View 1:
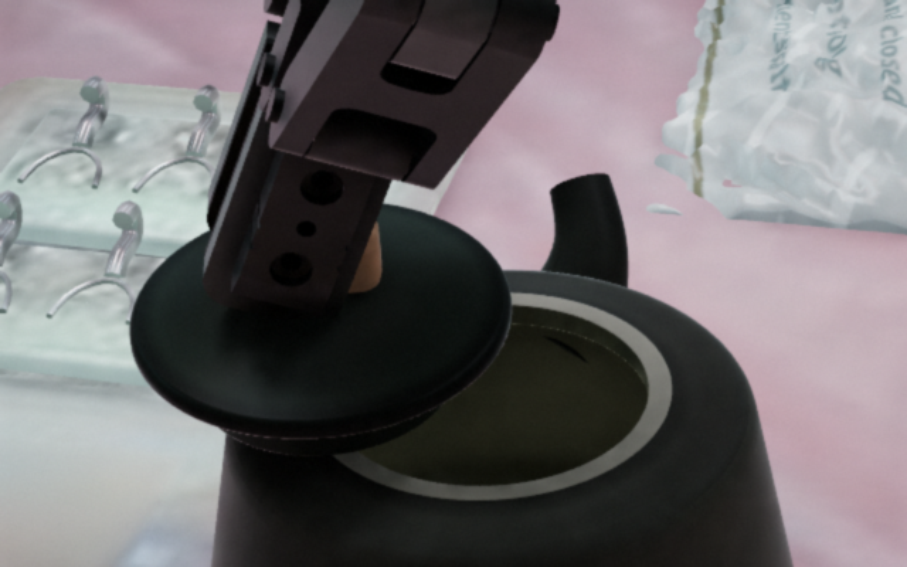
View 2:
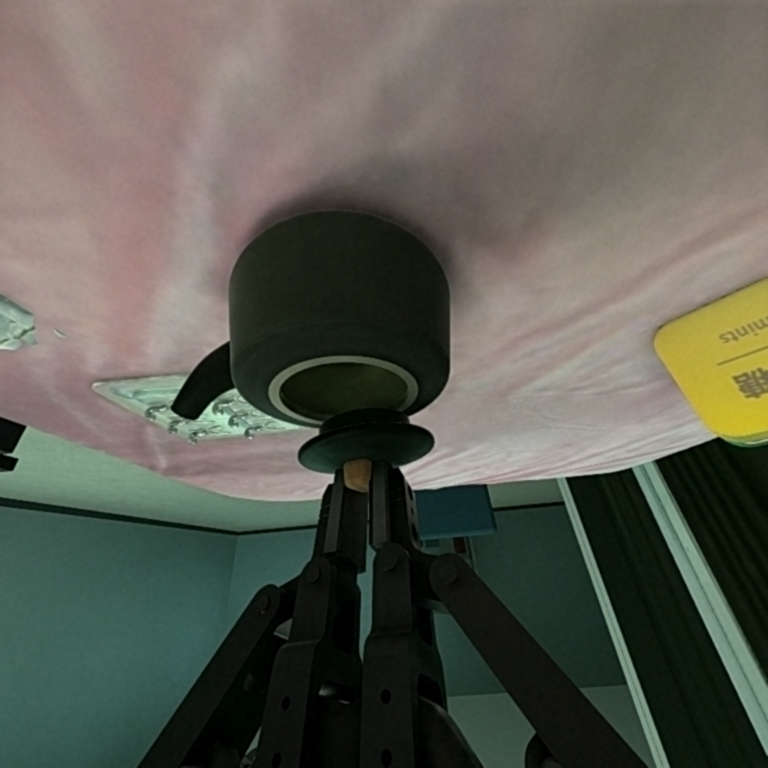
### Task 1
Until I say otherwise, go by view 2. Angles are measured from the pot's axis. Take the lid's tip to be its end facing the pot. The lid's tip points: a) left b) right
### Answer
a
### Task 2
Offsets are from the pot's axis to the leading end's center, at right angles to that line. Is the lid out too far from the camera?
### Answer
Yes
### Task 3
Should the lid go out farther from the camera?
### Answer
No
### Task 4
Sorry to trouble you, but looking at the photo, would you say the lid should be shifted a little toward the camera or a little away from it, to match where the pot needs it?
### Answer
toward
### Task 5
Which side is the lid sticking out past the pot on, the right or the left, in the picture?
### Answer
right
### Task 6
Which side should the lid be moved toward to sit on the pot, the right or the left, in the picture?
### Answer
left
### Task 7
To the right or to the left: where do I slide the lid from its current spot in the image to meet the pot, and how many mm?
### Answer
To the left, 7.8 mm
